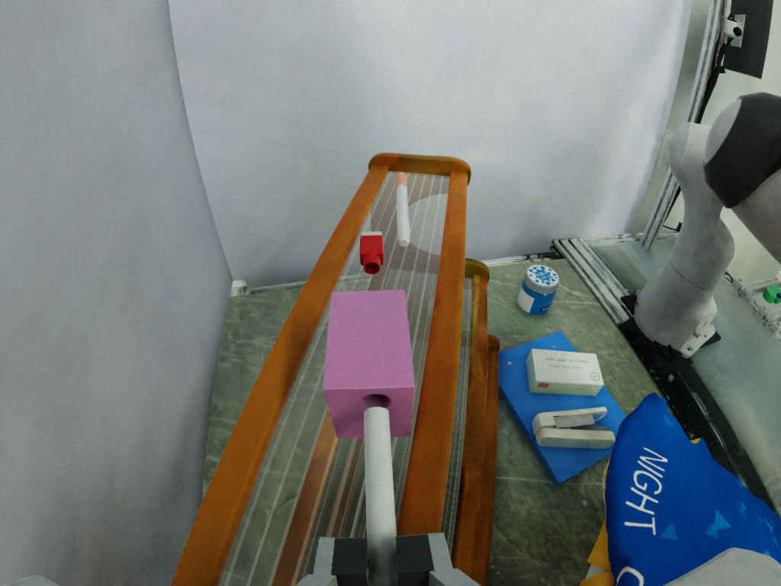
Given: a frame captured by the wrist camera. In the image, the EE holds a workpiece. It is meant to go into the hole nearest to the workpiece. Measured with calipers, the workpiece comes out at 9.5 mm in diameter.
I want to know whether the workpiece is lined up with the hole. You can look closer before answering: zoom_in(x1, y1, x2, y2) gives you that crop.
zoom_in(290, 340, 450, 500)
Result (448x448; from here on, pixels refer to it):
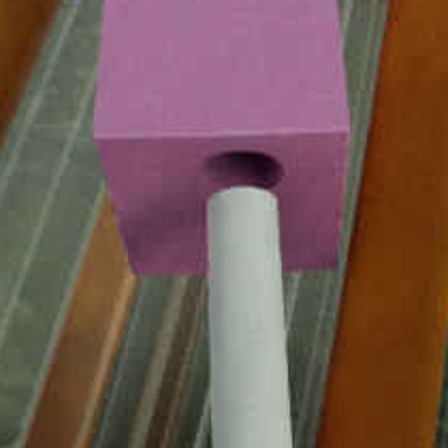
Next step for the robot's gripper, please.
Shift the workpiece 3.3 mm further from the camera. Then guide it straight in.
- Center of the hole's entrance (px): (240, 173)
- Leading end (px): (242, 203)
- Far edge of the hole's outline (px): (241, 195)
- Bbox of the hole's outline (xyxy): [196, 150, 283, 195]
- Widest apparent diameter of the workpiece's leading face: 70 px
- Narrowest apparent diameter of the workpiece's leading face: 33 px
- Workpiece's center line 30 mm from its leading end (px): (250, 412)
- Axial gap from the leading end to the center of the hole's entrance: 6.8 mm
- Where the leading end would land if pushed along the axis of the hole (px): (241, 162)
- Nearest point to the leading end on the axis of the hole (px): (241, 215)
